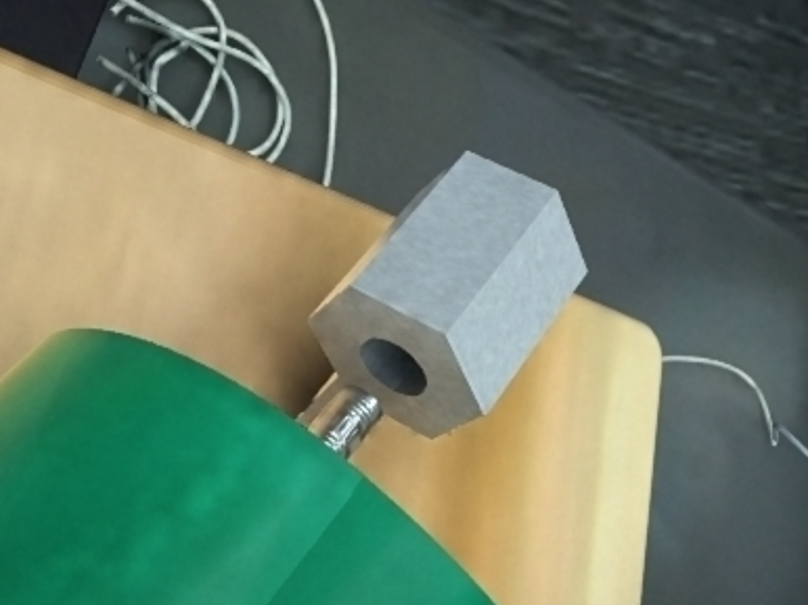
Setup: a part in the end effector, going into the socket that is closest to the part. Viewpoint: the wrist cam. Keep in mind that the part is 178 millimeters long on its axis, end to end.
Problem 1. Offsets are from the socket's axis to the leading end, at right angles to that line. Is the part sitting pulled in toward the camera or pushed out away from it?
Pushed out away from the camera, 1.7 mm.
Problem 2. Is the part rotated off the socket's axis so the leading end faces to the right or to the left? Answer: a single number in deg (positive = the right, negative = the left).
0
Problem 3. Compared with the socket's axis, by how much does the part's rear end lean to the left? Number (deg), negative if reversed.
0
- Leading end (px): [361, 403]
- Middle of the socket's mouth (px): [392, 367]
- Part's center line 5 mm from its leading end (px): [343, 425]
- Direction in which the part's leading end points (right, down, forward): [0.56, -0.65, 0.51]
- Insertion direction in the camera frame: [0.56, -0.67, 0.49]
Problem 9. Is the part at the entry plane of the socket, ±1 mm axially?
No
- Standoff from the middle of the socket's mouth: 7.7 mm
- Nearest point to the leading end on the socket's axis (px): [366, 400]
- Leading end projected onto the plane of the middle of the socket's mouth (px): [387, 370]
